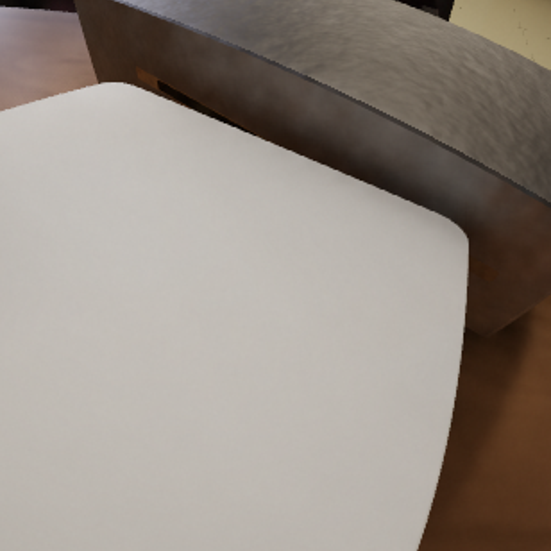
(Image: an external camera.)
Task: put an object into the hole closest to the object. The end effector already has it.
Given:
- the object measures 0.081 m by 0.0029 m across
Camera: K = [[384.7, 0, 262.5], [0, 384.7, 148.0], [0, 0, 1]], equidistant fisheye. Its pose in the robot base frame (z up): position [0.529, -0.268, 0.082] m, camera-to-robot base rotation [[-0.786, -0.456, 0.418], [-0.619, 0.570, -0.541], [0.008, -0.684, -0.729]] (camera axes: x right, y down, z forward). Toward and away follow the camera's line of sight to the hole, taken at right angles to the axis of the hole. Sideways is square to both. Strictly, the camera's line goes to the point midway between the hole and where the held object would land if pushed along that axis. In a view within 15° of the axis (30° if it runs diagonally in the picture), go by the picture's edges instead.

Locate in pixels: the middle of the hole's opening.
(282, 155)
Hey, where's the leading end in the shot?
(264, 146)
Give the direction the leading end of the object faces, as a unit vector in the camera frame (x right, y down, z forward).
[0.46, -0.30, 0.83]
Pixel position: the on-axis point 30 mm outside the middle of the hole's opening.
(181, 253)
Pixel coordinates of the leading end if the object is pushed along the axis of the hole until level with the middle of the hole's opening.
(282, 129)
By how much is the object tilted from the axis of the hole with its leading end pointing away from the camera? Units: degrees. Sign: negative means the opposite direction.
24
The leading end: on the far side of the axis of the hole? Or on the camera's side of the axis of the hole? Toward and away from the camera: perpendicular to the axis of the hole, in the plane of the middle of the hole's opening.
Camera's side
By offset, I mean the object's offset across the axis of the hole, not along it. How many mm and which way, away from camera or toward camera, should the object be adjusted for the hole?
6.3 mm away from the camera.
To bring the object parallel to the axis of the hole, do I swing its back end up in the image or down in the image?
Down
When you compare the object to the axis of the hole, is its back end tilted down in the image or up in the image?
Up
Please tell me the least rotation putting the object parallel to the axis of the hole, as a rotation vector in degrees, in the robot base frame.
[-23, 0, -7]
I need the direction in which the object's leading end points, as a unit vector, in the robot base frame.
[0.12, -0.91, -0.40]
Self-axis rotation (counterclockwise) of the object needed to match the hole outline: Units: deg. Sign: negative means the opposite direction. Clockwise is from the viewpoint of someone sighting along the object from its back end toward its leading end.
-2
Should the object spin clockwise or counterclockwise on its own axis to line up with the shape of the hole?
Clockwise
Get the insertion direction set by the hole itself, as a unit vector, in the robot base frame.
[0.00, -1.00, 0.00]
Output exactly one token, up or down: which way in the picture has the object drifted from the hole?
up
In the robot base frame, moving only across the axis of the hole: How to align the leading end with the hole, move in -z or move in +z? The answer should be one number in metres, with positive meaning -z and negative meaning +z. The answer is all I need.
0.0074
